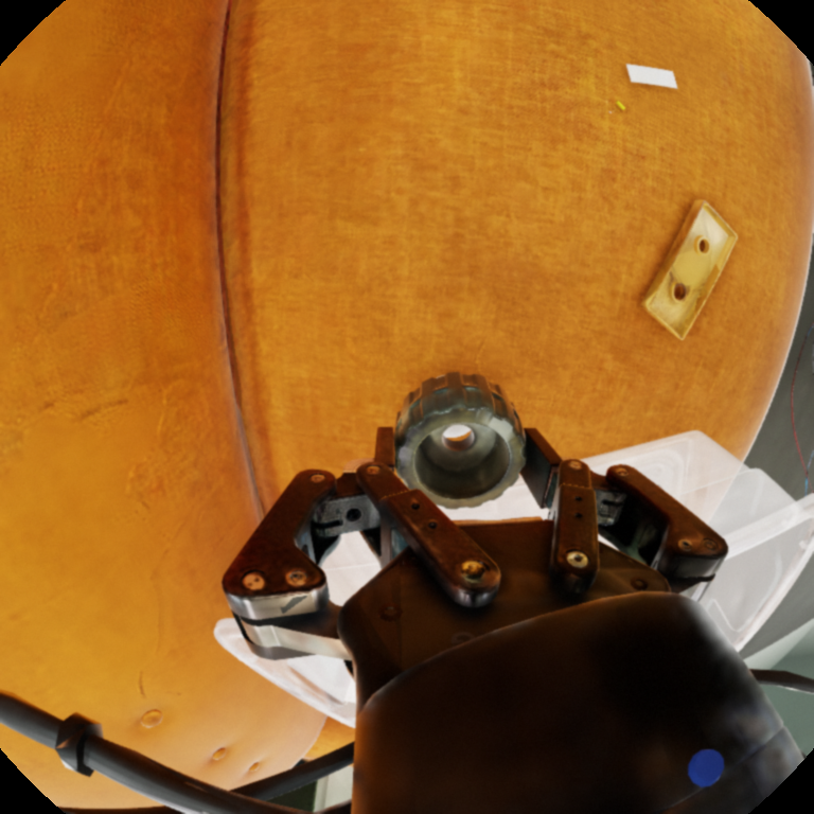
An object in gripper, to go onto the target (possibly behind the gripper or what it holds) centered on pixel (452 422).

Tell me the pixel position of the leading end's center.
[456, 427]
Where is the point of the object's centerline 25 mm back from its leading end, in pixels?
[460, 457]
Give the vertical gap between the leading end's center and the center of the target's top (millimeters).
14.6 mm
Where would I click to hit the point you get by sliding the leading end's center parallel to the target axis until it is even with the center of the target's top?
[454, 412]
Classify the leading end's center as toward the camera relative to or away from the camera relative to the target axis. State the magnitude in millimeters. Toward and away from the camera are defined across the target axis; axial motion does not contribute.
toward, 5.6 mm
